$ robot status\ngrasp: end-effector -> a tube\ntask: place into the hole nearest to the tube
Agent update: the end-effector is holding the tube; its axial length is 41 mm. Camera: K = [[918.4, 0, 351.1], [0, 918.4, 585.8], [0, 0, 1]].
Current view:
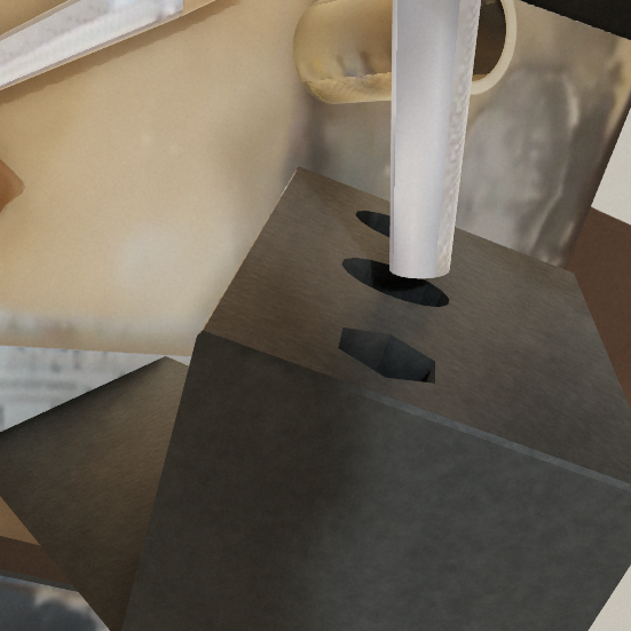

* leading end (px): (419,270)
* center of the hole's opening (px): (396,281)
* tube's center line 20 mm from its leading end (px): (432,62)
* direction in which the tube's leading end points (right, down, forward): [-0.01, 0.71, 0.70]
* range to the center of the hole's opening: 10.6 cm
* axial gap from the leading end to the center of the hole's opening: 2.3 mm
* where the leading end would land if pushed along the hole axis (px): (411,290)
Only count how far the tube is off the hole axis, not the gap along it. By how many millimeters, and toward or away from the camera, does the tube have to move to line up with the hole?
0.9 mm away from the camera.
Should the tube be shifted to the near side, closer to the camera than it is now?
No
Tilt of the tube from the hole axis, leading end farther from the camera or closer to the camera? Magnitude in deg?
farther, 11 degrees
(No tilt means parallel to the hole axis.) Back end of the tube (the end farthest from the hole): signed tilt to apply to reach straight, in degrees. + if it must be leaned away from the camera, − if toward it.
11°
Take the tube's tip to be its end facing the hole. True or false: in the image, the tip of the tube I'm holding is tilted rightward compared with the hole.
True
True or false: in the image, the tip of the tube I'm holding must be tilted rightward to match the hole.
False
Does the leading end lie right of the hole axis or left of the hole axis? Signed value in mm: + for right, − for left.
1.9
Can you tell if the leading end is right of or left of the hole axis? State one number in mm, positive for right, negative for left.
1.9
